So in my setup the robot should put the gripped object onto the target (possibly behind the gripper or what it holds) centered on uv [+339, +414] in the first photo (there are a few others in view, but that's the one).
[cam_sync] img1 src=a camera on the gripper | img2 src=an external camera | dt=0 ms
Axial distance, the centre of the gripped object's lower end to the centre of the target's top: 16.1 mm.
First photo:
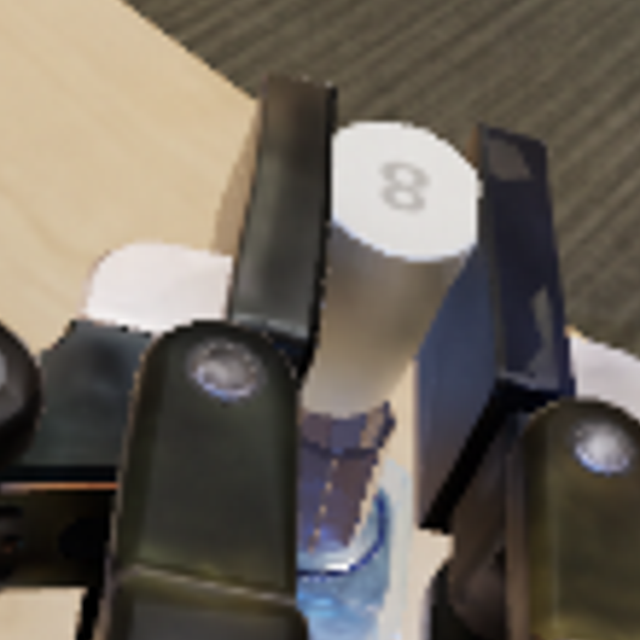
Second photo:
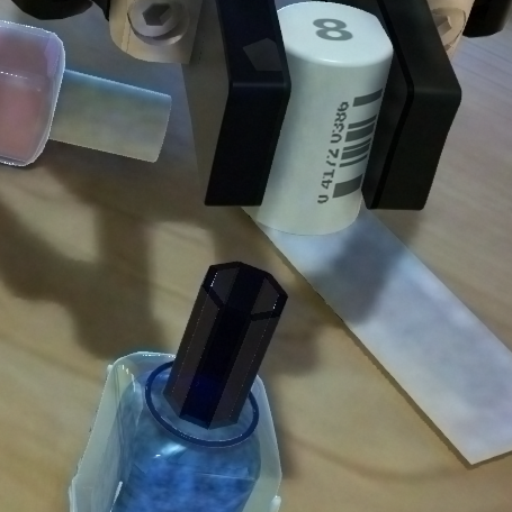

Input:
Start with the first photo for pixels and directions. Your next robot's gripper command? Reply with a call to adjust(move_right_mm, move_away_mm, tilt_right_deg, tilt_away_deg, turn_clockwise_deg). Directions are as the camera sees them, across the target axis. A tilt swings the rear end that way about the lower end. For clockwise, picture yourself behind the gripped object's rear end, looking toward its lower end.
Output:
adjust(3.1, 2.7, -9, 1, 0)

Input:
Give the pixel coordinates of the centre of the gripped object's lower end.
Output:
[326, 346]

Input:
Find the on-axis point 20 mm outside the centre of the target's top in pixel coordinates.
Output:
[363, 312]

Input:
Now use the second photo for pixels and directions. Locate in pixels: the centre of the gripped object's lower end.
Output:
[297, 200]

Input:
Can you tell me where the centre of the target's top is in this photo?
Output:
[245, 290]

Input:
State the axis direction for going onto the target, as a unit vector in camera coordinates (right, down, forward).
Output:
[-0.21, 0.76, 0.62]

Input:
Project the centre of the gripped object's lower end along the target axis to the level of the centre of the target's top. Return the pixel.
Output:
[264, 282]

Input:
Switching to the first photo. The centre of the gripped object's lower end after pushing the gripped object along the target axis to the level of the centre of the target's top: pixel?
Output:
[308, 426]

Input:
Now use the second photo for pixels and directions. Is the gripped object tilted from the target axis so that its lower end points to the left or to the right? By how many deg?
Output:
Right, 8°

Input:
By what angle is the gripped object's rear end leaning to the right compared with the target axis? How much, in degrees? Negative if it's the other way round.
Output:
-8

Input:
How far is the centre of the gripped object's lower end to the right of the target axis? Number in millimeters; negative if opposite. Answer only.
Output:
+2

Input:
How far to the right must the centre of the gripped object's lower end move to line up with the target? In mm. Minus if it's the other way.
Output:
-2
